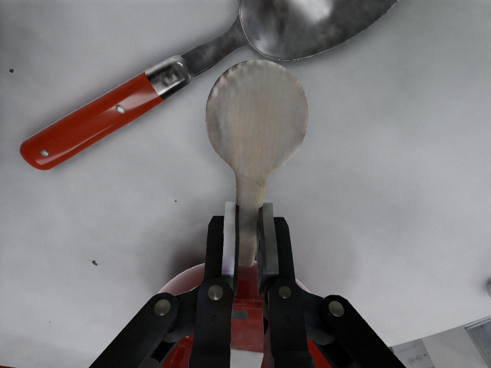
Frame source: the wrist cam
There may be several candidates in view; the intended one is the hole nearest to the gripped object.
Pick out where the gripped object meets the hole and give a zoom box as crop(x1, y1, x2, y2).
crop(160, 170, 350, 360)
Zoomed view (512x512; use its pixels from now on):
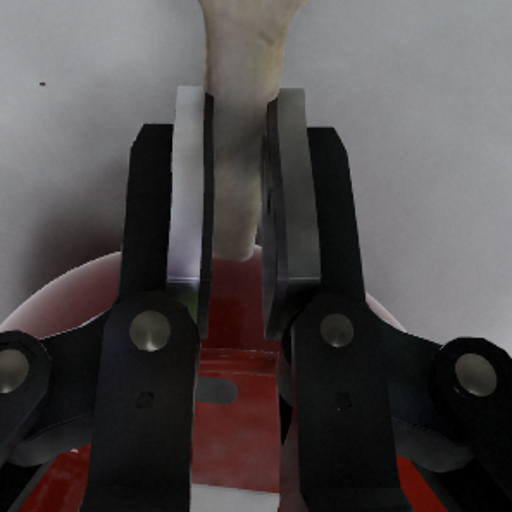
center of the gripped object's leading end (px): x=223, y=250
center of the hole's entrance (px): x=208, y=389
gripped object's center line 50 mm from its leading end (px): x=235, y=131
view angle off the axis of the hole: 28°
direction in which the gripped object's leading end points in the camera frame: [-0.05, 0.64, 0.77]
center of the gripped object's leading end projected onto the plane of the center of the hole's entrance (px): x=213, y=356
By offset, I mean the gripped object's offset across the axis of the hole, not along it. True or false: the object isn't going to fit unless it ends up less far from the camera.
True
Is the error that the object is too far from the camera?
Yes
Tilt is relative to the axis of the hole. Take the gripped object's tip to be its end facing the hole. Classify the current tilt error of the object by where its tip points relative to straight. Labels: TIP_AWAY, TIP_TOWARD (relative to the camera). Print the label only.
TIP_AWAY
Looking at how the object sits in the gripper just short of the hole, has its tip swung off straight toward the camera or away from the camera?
Its tip has swung 13° away from the camera.
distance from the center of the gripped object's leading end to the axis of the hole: 9.2 mm
